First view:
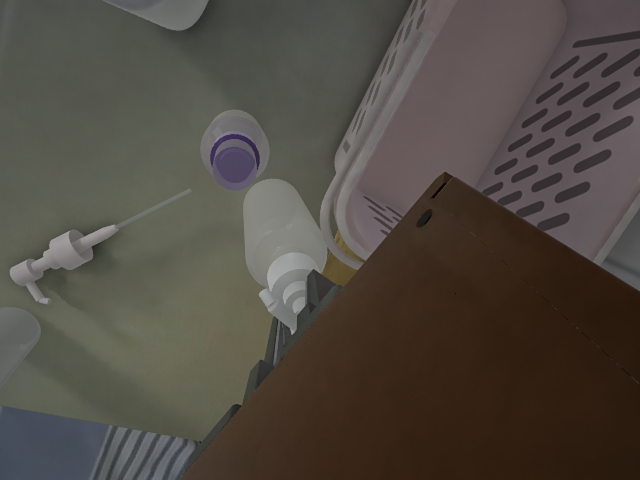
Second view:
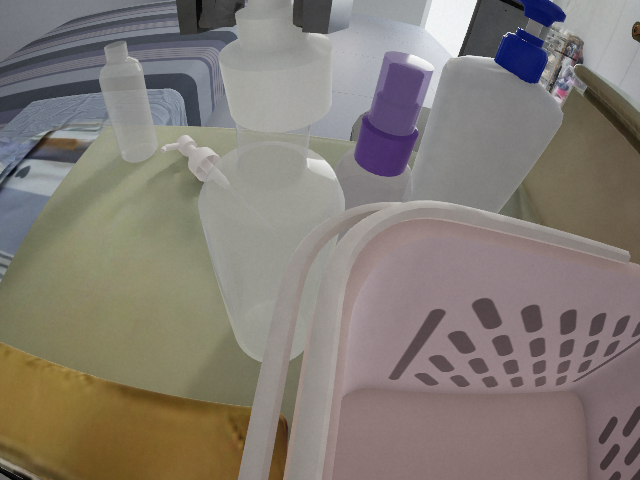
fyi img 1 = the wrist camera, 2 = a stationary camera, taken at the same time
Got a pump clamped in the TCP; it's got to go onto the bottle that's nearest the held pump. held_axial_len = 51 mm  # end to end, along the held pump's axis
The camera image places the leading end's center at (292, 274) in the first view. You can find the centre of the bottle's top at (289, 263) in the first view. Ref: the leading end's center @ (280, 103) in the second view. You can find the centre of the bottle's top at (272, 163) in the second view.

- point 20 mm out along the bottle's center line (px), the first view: (294, 279)
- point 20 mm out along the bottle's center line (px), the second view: (274, 99)
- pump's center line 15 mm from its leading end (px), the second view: (276, 47)
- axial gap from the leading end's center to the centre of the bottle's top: 18.4 mm
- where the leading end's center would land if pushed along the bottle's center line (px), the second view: (277, 161)
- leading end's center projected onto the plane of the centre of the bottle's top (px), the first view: (288, 260)
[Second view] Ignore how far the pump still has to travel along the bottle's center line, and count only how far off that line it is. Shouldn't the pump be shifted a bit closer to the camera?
Yes
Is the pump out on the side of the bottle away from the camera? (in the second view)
Yes
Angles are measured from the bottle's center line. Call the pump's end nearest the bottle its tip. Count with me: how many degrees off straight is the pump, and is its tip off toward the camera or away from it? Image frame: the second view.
3.2 degrees, away from the camera.
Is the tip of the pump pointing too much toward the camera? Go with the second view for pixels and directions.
No
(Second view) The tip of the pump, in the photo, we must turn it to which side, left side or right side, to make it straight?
left
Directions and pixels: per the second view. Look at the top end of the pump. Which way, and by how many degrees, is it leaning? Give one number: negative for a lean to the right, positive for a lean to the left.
+6.4°
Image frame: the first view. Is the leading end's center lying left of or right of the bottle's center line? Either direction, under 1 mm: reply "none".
none
